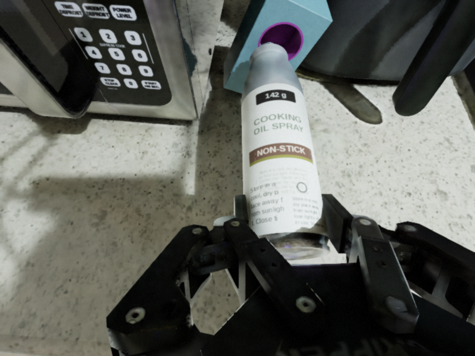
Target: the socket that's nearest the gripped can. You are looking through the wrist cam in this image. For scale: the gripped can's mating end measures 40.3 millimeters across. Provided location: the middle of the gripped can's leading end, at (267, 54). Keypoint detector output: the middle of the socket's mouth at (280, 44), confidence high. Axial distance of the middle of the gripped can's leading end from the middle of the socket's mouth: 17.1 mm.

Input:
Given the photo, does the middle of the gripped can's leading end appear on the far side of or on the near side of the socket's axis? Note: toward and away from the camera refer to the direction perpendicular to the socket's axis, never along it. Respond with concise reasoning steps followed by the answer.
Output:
Leading end at (267, 54), socket at (280, 44)
Gap along the axis ≈ 17.1 mm
Pushed straight in, it lands at (266, 42)
Its miss has a component of 5.3 px to the near side
Scale that way ≈ 0.92 px/mm
Offset = 5.3 / 0.92 = 5.8 mm
Answer: near side
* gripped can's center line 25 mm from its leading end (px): (269, 72)
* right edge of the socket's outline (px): (301, 39)
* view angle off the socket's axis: 36 degrees
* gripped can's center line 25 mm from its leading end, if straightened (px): (269, 72)
